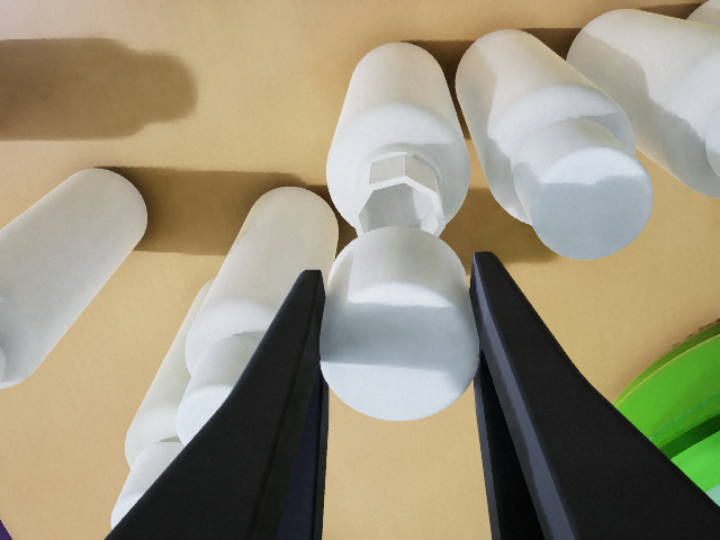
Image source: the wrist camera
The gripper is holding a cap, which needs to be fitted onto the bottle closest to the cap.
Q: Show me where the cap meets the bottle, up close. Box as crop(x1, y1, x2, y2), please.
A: crop(250, 60, 600, 410)
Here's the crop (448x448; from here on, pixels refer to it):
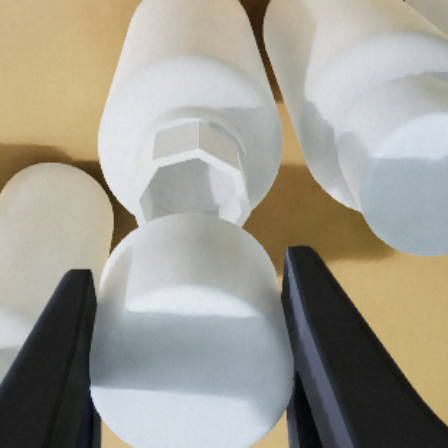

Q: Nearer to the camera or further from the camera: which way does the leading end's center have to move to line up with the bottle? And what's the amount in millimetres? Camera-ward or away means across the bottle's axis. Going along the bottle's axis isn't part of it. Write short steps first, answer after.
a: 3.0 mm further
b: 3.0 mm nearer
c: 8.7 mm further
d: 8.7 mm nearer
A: Leading end at (188, 294), bottle at (190, 205)
Gap along the axis ≈ 25.5 mm
Pushed straight on, it lands at (188, 222)
Its miss has a component of 16.4 px further from the camera
Scale that way ≈ 5.54 px/mm
Offset = 16.4 / 5.54 = 3.0 mm
Answer: b

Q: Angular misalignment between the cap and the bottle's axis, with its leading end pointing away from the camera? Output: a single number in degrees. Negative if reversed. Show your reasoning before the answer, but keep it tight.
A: Leading end at (188, 294)
20 mm back along its center line: (190, 370)
If it were straight, that would be at (188, 373)
The difference has a component of 2.8 px nearer to the camera
At about 6.98 px/mm, that's 2.8 / 6.98 = 0.4 mm
Its back end leans asin(0.4 / 20) = 1° that way, so its leading end points further from the camera
Answer: 1

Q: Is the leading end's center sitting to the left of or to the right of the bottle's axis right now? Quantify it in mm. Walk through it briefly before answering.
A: Leading end at (188, 294), bottle at (190, 205)
Gap along the axis ≈ 25.5 mm
Pushed straight on, it lands at (188, 222)
Its miss has a component of 1.9 px to the left
Scale that way ≈ 6.02 px/mm
Offset = 1.9 / 6.02 = 0.3 mm
Answer: Left, 0.3 mm

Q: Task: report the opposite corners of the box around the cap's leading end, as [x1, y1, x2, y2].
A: [99, 211, 278, 370]

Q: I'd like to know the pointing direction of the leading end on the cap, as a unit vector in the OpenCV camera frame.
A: [0.04, -0.43, 0.90]

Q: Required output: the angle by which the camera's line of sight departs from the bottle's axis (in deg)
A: 22°

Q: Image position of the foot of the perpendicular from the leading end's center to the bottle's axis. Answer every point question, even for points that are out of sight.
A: (190, 275)

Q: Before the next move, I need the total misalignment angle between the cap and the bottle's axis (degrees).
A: 1°
